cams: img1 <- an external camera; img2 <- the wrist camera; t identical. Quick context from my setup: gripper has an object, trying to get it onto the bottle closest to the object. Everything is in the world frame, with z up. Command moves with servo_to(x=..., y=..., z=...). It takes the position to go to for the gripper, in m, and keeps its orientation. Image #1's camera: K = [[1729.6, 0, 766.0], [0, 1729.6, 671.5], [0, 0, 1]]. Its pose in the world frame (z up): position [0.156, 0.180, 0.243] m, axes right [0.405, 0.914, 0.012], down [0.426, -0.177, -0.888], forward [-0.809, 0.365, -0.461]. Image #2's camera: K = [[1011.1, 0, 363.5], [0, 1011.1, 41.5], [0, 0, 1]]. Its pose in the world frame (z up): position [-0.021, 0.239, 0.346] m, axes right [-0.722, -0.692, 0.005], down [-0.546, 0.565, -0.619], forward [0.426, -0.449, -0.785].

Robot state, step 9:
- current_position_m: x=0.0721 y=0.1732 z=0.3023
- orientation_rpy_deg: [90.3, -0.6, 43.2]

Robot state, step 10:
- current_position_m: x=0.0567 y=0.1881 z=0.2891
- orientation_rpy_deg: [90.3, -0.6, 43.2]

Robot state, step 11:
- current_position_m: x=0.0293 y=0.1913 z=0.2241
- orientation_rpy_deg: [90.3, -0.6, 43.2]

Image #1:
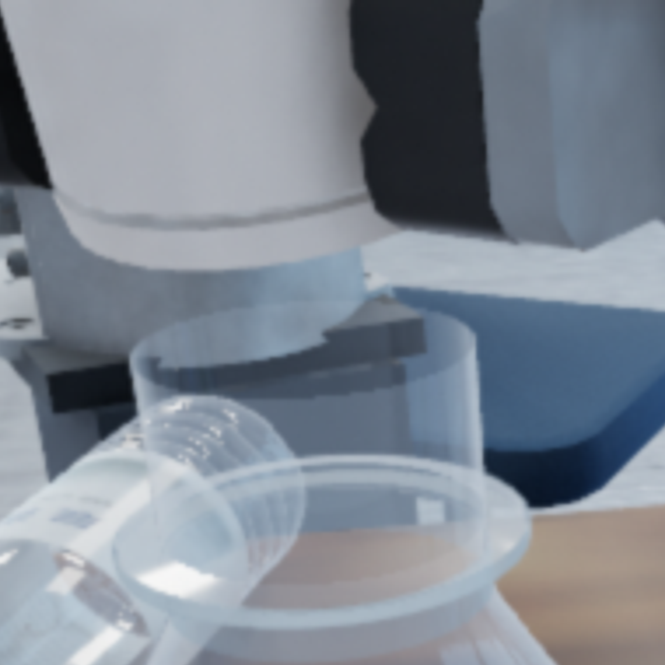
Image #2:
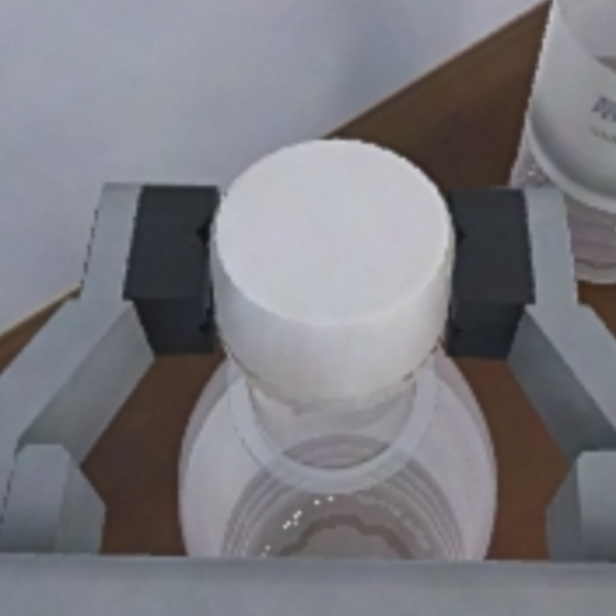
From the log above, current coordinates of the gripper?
x=0.0293 y=0.1913 z=0.2241
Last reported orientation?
[90.3, -0.6, 43.2]
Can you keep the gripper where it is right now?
servo_to(x=0.0293, y=0.1913, z=0.2241)
